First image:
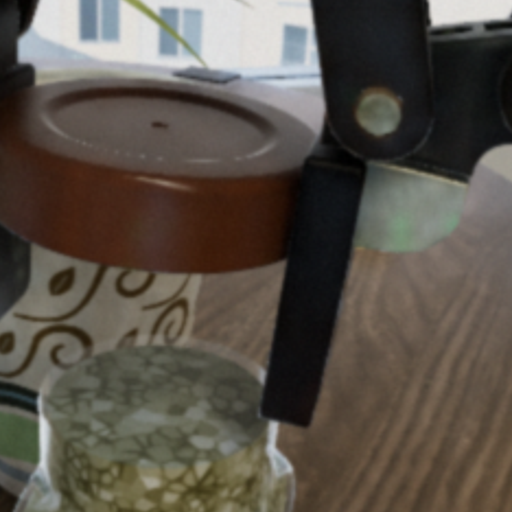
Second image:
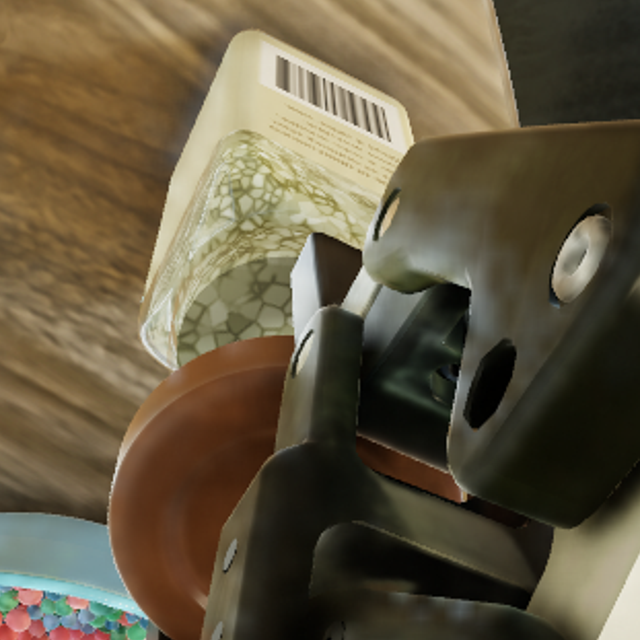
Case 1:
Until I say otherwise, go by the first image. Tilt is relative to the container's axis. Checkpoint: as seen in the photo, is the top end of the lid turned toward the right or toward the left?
right
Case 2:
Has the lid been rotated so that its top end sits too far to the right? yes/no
yes
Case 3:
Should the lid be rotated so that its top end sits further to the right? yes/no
no
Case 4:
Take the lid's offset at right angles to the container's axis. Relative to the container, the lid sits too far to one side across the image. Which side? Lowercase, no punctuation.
left
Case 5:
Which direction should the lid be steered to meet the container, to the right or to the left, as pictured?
It should be steered to the right.
